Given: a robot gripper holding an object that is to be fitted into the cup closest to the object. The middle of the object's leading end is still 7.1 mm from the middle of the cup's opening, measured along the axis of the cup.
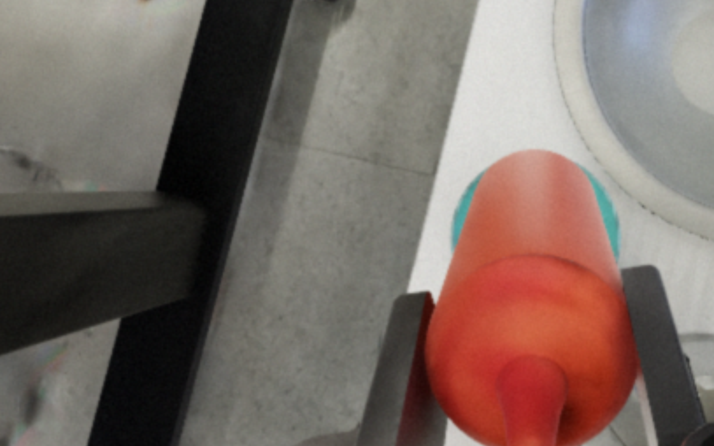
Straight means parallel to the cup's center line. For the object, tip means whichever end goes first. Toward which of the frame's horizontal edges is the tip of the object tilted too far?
Toward the top edge
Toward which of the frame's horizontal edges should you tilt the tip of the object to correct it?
Toward the bottom edge
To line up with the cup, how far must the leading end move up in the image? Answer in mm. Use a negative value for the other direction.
-8.5
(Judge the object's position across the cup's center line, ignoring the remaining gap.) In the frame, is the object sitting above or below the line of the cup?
Above
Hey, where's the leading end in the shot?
(534, 208)
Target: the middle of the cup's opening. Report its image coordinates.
(535, 238)
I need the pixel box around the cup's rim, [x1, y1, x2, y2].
[453, 156, 617, 320]
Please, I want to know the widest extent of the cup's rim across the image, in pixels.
165 px
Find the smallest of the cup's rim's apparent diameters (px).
162 px
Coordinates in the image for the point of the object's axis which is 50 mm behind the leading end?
(533, 277)
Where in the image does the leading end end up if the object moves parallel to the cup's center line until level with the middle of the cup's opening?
(534, 208)
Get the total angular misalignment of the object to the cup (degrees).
16°
